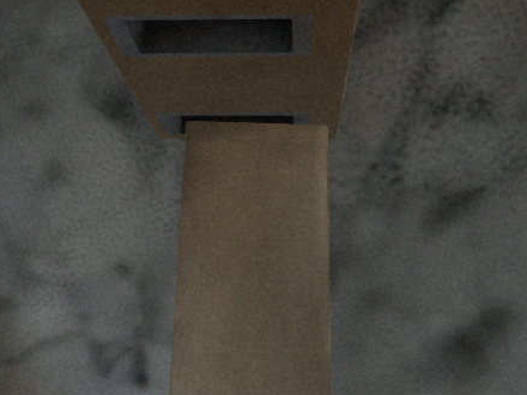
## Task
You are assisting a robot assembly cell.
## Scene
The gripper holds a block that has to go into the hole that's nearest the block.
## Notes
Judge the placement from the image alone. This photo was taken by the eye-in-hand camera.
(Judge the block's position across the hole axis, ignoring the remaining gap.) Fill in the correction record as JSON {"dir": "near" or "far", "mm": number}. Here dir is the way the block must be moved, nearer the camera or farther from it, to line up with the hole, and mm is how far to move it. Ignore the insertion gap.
{"dir": "near", "mm": 15.3}
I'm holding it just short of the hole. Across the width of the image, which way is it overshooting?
To the right.
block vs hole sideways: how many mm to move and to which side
8.3 mm, left
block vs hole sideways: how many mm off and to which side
8.3 mm, right
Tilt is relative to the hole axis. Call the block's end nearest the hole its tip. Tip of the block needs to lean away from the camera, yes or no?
No
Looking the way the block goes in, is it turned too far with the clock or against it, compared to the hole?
With it
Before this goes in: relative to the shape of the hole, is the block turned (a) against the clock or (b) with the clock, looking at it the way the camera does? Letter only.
b
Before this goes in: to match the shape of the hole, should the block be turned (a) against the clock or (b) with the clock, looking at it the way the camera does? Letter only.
a
